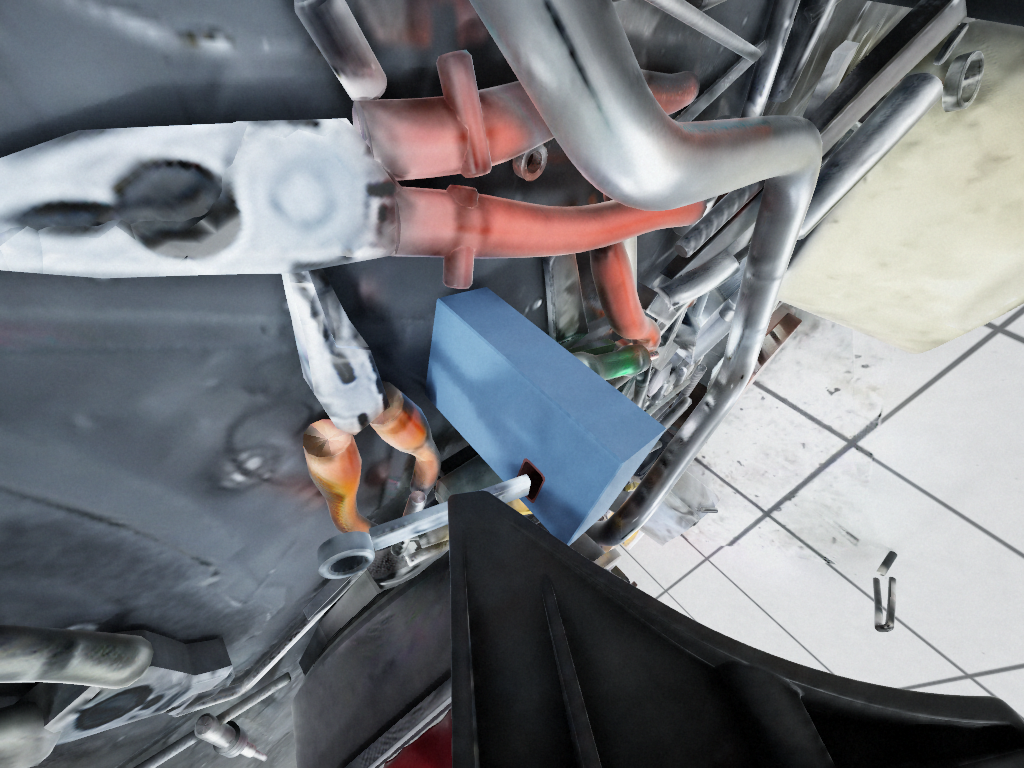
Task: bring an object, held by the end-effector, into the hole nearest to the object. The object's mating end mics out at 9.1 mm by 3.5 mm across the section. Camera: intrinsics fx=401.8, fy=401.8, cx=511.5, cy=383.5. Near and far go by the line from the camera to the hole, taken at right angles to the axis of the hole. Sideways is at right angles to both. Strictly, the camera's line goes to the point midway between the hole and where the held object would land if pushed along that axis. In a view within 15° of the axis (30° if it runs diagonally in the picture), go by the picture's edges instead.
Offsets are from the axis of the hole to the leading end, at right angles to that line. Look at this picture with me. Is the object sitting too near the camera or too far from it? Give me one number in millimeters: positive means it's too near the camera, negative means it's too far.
+7.9 mm
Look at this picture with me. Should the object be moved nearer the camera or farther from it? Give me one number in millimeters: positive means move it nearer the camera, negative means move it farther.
-7.9 mm
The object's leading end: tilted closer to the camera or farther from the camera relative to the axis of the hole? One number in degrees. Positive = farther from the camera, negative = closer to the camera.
-16
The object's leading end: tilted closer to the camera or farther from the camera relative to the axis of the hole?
closer
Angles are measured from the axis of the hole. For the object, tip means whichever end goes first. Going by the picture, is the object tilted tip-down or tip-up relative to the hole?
tip-down
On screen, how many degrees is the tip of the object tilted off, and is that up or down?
13°, down
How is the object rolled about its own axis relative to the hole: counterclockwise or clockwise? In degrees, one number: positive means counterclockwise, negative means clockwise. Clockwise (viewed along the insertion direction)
3
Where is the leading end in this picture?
(527, 484)
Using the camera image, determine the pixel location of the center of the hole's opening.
(529, 481)
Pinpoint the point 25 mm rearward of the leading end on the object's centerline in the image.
(456, 510)
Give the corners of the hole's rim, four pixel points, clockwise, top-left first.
(525, 459), (544, 478), (532, 501), (515, 483)
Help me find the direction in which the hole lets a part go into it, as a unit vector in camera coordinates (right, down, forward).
[0.72, -0.32, 0.62]
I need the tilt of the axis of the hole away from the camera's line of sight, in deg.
56
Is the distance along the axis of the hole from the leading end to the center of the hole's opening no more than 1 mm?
no
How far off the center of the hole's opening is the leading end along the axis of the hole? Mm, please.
6.7 mm
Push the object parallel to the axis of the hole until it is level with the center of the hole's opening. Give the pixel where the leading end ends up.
(540, 475)
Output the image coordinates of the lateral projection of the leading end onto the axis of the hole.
(516, 490)
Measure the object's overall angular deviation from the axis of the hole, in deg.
20
